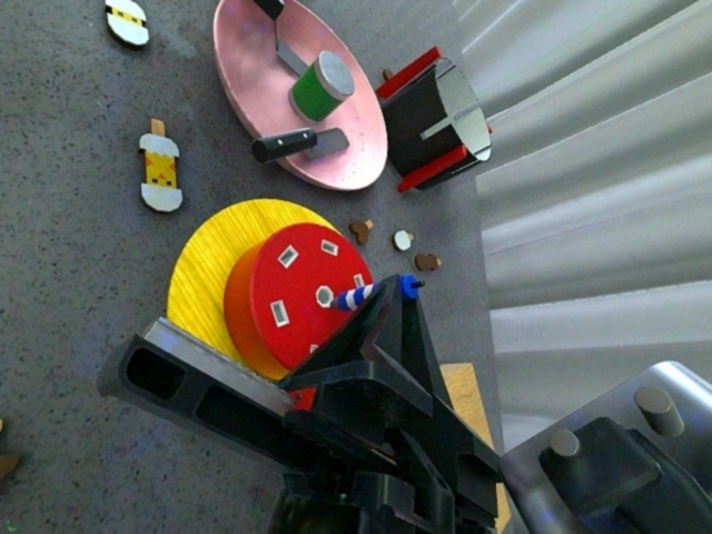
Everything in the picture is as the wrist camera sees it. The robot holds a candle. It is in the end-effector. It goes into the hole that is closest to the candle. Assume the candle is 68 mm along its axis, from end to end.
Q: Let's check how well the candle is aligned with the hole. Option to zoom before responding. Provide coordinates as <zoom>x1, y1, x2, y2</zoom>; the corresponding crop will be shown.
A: <zoom>260, 260, 380, 380</zoom>
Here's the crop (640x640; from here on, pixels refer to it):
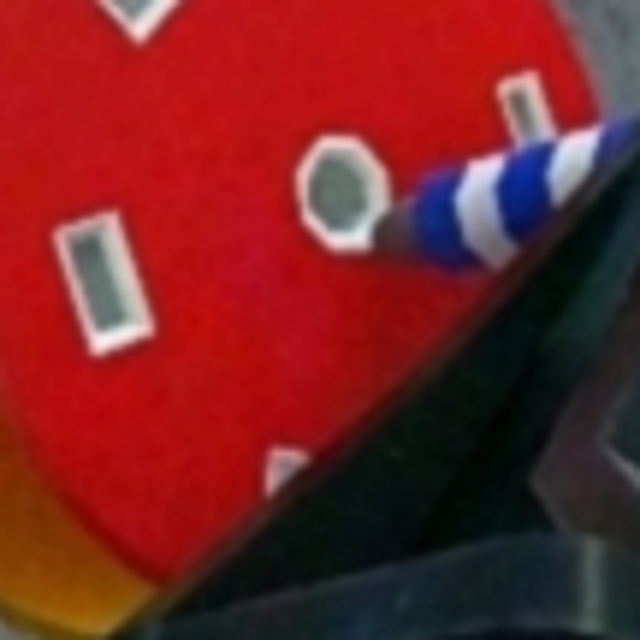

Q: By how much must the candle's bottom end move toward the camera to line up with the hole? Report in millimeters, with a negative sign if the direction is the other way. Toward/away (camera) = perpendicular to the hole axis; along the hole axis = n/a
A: -3.0

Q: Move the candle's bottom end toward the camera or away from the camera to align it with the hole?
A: away

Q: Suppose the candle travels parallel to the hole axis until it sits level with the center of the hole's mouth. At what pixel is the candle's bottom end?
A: [341, 251]

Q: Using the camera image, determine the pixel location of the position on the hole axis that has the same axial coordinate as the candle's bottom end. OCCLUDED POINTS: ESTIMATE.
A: [391, 181]

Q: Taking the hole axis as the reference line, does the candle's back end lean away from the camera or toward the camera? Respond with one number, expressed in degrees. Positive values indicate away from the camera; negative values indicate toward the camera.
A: +0.4

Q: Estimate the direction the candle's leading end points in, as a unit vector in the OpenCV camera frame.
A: [-0.70, 0.24, 0.68]

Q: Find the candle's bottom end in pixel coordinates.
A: [387, 239]

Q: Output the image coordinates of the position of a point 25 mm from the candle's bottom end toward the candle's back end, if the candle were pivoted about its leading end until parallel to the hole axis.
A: [535, 201]

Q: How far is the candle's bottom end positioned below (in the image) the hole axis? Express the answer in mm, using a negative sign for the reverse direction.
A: +6.6

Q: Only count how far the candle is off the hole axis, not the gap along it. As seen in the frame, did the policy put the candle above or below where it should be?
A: Below

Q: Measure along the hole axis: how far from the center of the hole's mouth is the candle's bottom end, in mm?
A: 8.7 mm

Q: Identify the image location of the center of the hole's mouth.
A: [345, 194]

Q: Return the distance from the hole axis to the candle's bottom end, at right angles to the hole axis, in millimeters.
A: 7.2 mm
